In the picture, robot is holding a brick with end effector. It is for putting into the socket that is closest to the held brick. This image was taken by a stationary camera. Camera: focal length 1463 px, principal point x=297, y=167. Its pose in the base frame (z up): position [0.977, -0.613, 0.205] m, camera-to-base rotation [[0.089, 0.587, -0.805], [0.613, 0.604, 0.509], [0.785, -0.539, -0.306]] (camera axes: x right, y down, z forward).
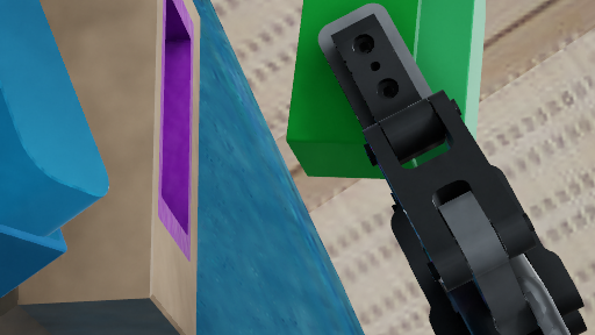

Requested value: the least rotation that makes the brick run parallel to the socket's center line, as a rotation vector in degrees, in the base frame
[0, -7, 4]
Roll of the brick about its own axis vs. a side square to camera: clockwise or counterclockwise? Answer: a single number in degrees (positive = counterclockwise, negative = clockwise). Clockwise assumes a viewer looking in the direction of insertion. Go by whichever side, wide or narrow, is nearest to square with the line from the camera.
-24
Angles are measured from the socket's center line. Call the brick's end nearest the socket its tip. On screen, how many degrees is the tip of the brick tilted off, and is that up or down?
5°, up
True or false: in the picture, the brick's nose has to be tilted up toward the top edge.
False
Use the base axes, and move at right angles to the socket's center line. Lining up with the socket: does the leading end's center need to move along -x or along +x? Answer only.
+x
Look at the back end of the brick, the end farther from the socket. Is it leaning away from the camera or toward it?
Toward it
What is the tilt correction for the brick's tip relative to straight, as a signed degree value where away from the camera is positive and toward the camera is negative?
-7°
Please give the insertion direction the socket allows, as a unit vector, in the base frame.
[-0.15, -0.51, -0.85]
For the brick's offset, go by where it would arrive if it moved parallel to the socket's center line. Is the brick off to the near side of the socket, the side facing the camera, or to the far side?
far
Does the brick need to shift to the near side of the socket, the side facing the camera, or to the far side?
near
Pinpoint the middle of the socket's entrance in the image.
x=177, y=113
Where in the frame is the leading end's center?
x=308, y=65
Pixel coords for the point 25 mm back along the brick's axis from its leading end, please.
x=388, y=67
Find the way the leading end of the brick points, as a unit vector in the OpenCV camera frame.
[-0.97, -0.03, 0.24]
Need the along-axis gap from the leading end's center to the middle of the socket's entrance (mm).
39.1 mm
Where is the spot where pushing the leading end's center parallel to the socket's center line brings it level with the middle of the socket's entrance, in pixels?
x=183, y=74
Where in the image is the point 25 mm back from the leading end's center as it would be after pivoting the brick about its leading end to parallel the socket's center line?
x=389, y=60
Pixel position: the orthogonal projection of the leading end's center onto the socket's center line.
x=305, y=104
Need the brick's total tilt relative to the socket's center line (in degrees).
9 deg
